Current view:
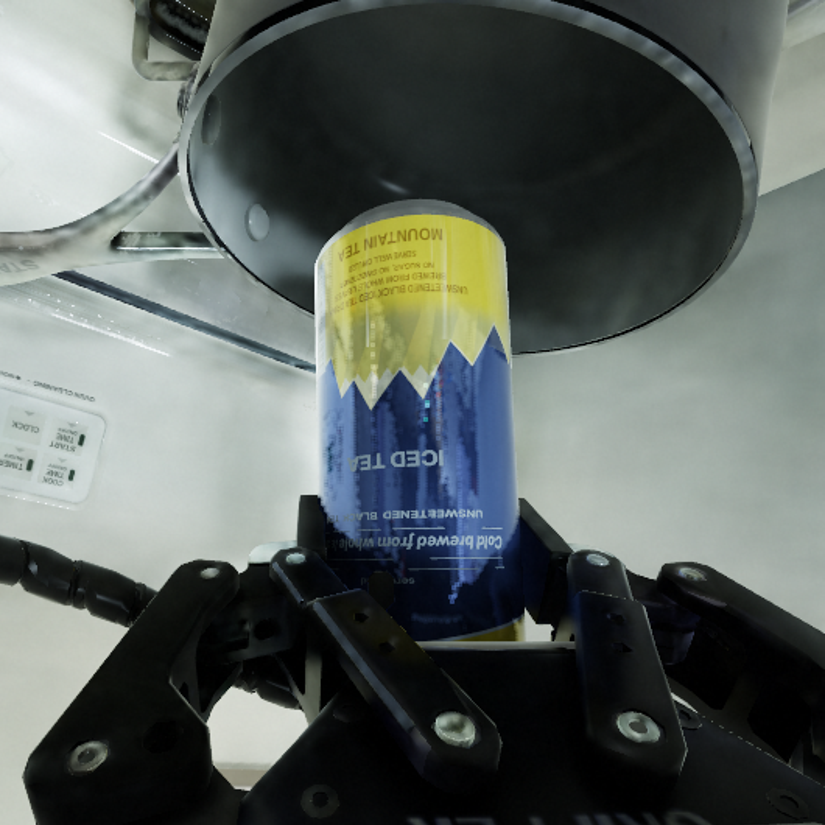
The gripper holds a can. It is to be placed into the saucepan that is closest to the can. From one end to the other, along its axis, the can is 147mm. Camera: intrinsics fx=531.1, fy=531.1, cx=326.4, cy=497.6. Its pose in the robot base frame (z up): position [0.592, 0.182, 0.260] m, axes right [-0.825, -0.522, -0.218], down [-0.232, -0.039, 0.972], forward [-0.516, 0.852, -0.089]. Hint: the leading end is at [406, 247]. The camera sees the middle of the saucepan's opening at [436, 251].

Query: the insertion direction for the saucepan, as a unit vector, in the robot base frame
[0.00, 0.00, -1.00]
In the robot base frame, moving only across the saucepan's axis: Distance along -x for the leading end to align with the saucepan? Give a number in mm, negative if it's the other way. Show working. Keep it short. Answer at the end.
Move right ≈ 9.3 mm, along [-0.81, -0.58, 0.00]
Move to the far side ≈ 8.0 mm, along [-0.58, 0.81, 0.00]
x: 9.3 × -0.81 + 8.0 × -0.58 = -12.2 mm
=> +12.2
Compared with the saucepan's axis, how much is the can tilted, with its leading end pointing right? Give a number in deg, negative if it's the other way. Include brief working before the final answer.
Leading end at [406, 247]
50 mm back along its center line: [412, 404]
If it were straight, that would be at [373, 402]
The difference has a component of 38.8 px right
At about 3.34 px/mm, that's 38.8 / 3.34 = 11.6 mm
Its back end leans asin(11.6 / 50) = 13° that way, so its leading end points left
=> -13
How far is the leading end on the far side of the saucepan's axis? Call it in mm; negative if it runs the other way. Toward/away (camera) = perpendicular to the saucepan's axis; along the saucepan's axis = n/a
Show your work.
Leading end at [406, 247], saucepan at [436, 251]
Gap along the axis ≈ 5.4 mm
Pushed straight in, it lands at [410, 231]
Its miss has a component of 15.1 px to the near side
Scale that way ≈ 1.87 px/mm
Offset = 15.1 / 1.87 = 8.1 mm
=> -8.1
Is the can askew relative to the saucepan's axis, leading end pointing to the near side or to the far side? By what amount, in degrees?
1° to the far side
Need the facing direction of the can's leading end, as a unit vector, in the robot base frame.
[0.18, 0.14, -0.97]
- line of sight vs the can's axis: 59°
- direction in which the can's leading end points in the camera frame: [-0.01, -0.99, 0.11]
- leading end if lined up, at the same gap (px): [432, 267]
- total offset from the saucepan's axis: 12.3 mm
